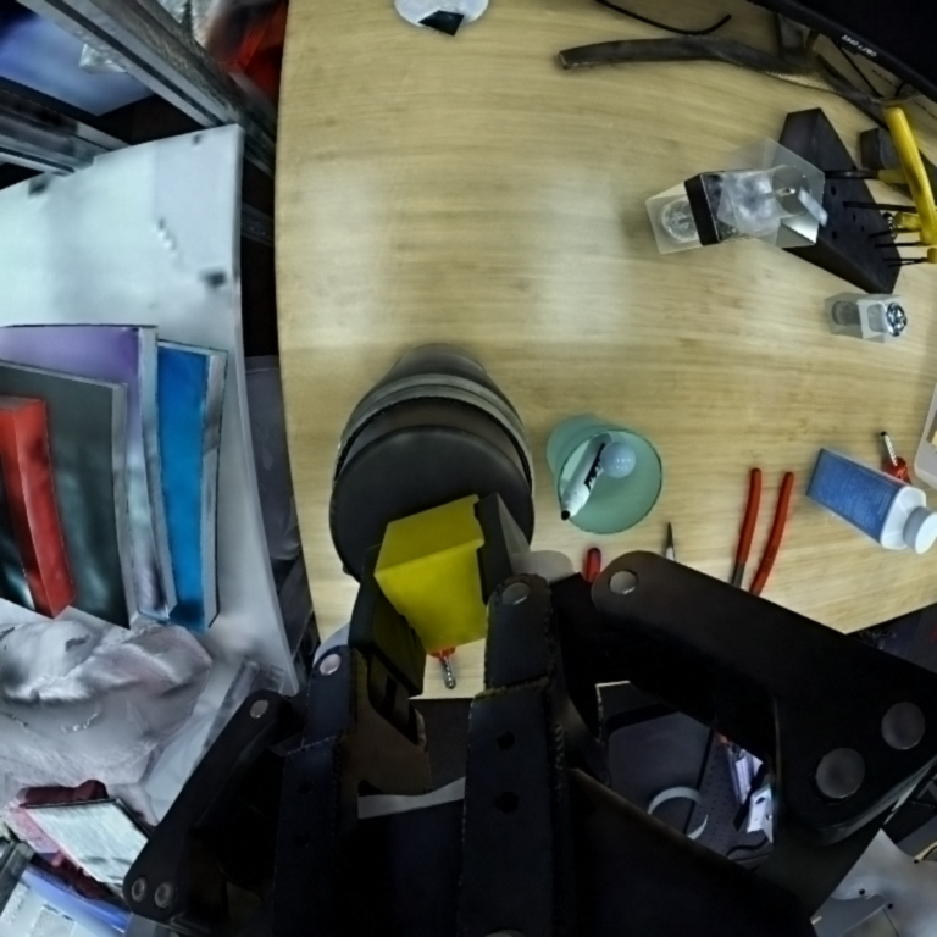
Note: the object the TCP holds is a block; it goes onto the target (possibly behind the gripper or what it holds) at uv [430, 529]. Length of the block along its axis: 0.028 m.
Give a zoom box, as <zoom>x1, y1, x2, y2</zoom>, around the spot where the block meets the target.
<zoom>280, 270, 740, 730</zoom>
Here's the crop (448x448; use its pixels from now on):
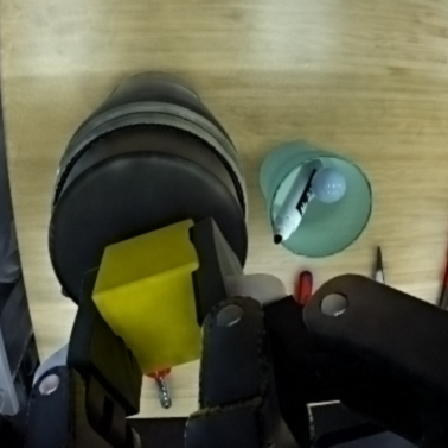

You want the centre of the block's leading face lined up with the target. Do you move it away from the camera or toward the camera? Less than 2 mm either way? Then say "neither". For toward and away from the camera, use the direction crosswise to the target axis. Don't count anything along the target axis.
neither

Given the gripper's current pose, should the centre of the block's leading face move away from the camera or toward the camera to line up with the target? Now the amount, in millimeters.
0.7 mm toward

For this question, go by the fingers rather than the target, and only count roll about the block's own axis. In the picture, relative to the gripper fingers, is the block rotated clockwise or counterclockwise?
It's rotated clockwise.

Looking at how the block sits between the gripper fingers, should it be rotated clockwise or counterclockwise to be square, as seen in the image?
Counterclockwise

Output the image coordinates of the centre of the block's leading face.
(164,270)

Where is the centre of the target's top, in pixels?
(147,253)

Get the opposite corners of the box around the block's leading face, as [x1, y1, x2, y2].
[104, 214, 221, 320]

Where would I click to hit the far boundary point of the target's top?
(147,334)

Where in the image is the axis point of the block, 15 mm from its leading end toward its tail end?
(165,297)

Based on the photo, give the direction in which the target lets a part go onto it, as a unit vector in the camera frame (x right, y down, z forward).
[-0.05, -0.32, 0.95]

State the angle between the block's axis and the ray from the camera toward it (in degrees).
28

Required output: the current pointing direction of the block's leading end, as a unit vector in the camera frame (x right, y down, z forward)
[-0.05, -0.32, 0.95]

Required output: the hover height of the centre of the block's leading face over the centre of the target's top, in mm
9.9

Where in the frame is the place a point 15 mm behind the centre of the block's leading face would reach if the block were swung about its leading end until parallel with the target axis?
(165,297)

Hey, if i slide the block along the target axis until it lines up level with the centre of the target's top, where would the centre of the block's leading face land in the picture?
(164,255)

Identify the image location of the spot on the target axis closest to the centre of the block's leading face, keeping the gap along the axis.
(146,268)
